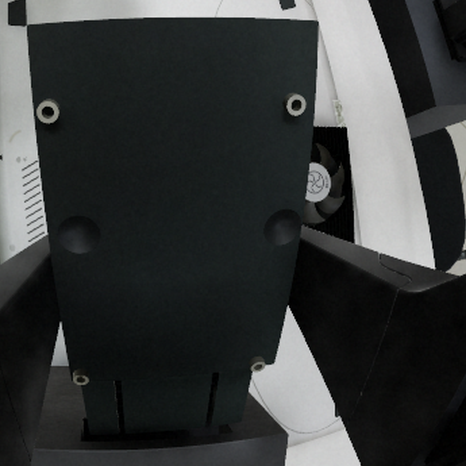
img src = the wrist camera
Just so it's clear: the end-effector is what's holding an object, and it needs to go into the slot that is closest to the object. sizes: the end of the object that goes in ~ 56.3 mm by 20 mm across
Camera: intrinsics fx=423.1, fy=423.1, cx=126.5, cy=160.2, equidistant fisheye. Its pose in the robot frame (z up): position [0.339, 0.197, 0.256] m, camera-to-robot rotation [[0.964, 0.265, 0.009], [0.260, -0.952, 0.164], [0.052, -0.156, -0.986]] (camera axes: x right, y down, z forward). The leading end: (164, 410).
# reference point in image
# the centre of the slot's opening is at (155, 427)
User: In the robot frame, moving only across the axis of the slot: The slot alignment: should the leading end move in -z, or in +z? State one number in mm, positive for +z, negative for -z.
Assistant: -2.0

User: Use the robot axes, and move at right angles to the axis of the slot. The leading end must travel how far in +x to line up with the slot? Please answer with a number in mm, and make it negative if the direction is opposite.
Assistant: -3.0

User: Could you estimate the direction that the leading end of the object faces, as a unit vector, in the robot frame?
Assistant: [0.29, -0.83, -0.47]

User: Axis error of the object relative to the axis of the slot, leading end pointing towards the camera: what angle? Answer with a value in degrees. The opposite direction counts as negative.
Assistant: -28.4

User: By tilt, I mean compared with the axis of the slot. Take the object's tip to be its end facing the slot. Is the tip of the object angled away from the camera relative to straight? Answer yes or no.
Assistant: yes

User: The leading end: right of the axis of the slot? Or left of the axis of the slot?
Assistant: right

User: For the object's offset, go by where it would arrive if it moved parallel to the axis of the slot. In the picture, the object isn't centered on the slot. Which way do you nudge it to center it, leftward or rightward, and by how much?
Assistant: Leftward, 3.3 mm

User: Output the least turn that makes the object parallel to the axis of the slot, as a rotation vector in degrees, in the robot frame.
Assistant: [-27, -7, -3]

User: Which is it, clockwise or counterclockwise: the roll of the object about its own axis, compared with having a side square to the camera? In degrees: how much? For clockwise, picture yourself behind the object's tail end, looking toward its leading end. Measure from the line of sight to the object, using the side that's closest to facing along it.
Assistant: counterclockwise, 7.0°
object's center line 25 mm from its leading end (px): (165, 369)
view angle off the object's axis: 36.7°
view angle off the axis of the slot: 62.8°
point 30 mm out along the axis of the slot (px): (155, 359)
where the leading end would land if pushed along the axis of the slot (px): (163, 429)
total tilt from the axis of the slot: 28.4°
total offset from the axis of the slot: 3.7 mm
